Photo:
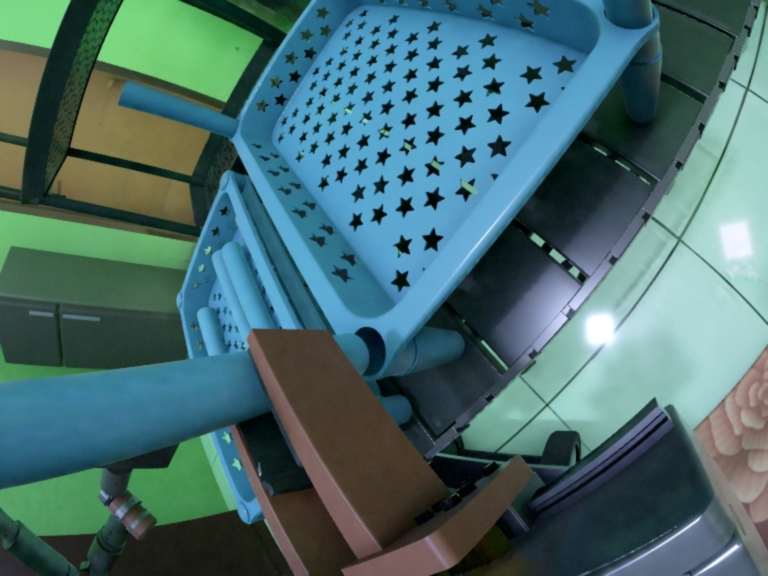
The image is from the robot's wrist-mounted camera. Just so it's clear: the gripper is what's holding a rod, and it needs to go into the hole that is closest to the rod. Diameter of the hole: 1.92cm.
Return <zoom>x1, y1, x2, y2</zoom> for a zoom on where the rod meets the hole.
<zoom>210, 250, 450, 490</zoom>
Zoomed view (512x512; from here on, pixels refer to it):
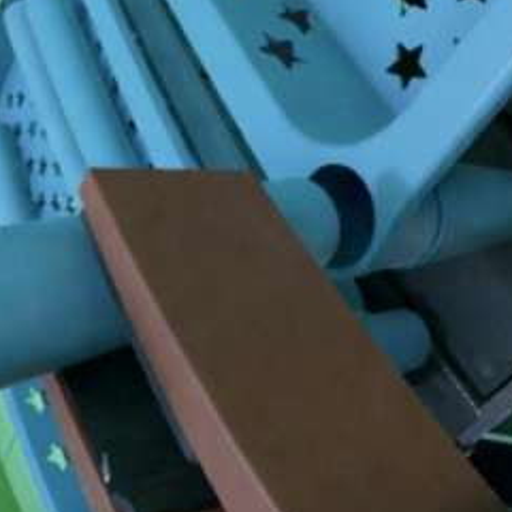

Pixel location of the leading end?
[304, 223]

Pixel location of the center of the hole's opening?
[333, 216]

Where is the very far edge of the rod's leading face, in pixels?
[268, 225]

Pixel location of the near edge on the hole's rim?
[374, 213]

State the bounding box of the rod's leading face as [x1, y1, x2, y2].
[267, 175, 343, 269]

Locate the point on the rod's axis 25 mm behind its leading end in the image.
[205, 251]

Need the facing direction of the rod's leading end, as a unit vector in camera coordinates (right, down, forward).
[0.54, -0.03, 0.84]

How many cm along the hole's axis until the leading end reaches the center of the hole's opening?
0.37 cm

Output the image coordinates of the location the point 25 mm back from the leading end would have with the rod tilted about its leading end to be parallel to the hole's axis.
[191, 228]

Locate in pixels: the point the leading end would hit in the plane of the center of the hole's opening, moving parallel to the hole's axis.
[318, 222]

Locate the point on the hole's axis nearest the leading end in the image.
[319, 217]

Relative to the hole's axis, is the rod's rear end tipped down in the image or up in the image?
down

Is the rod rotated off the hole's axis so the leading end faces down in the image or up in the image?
up

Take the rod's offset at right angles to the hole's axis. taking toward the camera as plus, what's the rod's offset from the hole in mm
-4.0 mm

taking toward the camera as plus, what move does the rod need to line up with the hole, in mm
+4.0 mm

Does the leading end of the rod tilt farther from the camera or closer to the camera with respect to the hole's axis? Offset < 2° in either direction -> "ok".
farther

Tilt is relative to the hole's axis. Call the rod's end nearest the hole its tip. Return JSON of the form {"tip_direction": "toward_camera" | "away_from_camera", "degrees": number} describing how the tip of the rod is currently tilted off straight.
{"tip_direction": "away_from_camera", "degrees": 6}
